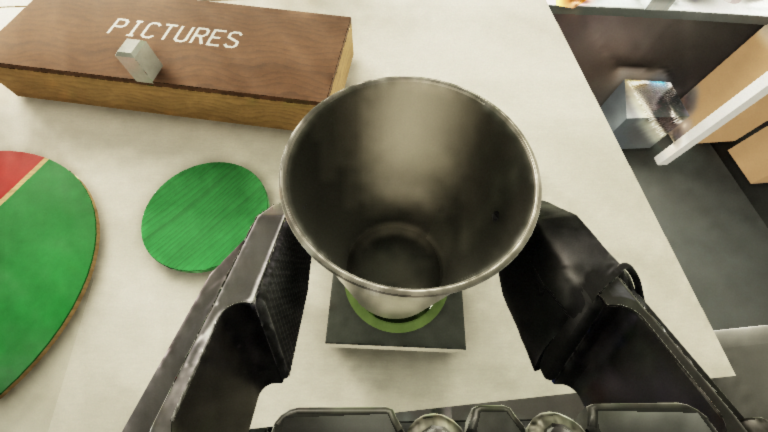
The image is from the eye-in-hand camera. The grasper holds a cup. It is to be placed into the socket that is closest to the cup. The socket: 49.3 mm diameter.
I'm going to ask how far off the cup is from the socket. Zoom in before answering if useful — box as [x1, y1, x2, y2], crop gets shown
[240, 100, 540, 400]
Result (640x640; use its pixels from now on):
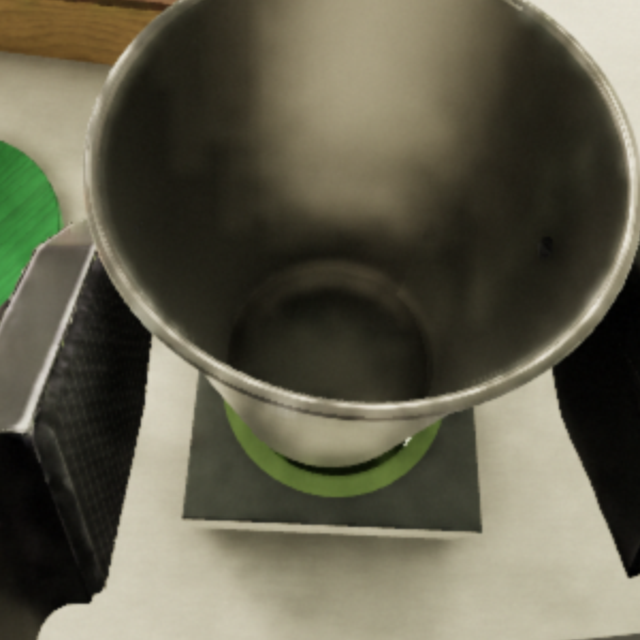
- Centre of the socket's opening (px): [334, 378]
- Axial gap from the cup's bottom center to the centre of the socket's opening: 32.2 mm
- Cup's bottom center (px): [329, 362]
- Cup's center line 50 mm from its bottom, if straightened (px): [347, 269]
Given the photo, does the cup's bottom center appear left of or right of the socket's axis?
Left
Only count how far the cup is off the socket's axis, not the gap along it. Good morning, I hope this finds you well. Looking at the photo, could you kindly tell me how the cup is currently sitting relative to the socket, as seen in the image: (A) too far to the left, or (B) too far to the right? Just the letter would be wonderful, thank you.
A
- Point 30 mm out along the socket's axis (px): [342, 343]
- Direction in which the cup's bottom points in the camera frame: [-0.02, 0.45, 0.89]
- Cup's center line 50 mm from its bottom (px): [344, 264]
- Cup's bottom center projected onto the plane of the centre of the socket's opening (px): [322, 397]
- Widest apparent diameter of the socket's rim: 187 px
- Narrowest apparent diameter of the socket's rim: 181 px
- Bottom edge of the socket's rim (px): [336, 475]
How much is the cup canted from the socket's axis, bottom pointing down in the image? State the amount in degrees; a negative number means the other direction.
1
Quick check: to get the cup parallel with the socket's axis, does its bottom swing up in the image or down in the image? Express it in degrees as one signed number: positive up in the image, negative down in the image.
1
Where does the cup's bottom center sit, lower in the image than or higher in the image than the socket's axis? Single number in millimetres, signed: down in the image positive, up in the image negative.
5.0
